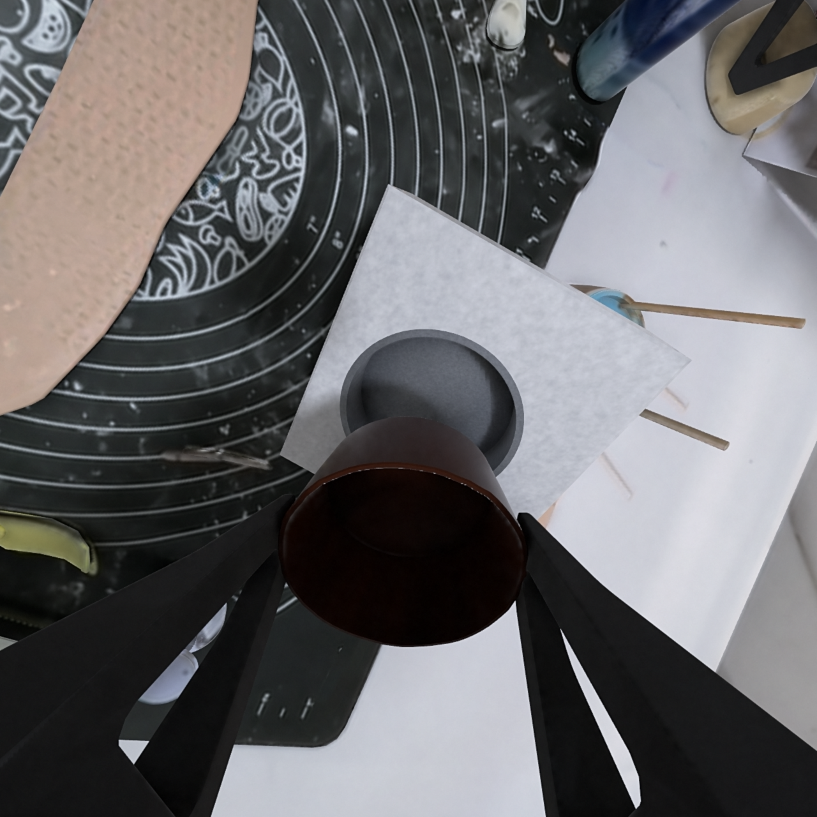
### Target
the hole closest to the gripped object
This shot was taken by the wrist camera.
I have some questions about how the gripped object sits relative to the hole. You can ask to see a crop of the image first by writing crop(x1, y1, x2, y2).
crop(230, 290, 590, 650)
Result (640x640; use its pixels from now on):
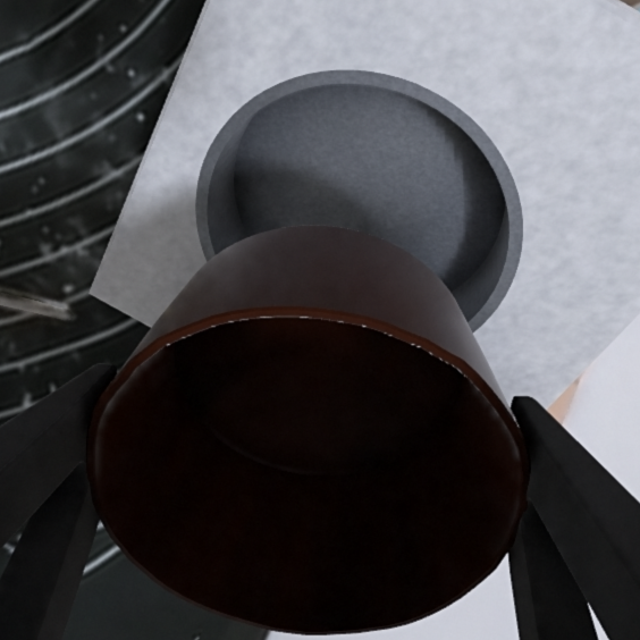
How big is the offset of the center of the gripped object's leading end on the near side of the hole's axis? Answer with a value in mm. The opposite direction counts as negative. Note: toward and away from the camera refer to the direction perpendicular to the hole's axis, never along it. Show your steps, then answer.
Leading end at [318, 356], hole at [351, 233]
Gap along the axis ≈ 20.2 mm
Pushed straight in, it lands at [337, 297]
Its miss has a component of 65.2 px to the far side
Scale that way ≈ 4.12 px/mm
Offset = 65.2 / 4.12 = 15.8 mm
Answer: -15.8
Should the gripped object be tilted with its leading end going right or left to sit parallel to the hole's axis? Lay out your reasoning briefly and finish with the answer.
Leading end at [318, 356]
30 mm back along its center line: [304, 484]
If it were straight, that would be at [276, 481]
The difference has a component of 27.8 px right
At about 6.87 px/mm, that's 27.8 / 6.87 = 4.0 mm
Its tail end leans asin(4.0 / 30) = 8° that way, so its leading end points left
Answer: right
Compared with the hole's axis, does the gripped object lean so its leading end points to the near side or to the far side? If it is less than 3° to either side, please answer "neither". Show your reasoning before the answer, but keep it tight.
Leading end at [318, 356]
30 mm back along its center line: [304, 484]
If it were straight, that would be at [276, 481]
The difference has a component of 5.9 px to the near side
At about 4.78 px/mm, that's 5.9 / 4.78 = 1.2 mm
Its tail end leans asin(1.2 / 30) = 2° that way, so its leading end points to the far side
Answer: neither
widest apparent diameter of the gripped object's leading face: 300 px
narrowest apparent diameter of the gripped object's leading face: 243 px
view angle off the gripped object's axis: 38°
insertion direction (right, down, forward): [0.21, -0.42, 0.88]
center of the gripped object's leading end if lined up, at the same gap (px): [332, 285]
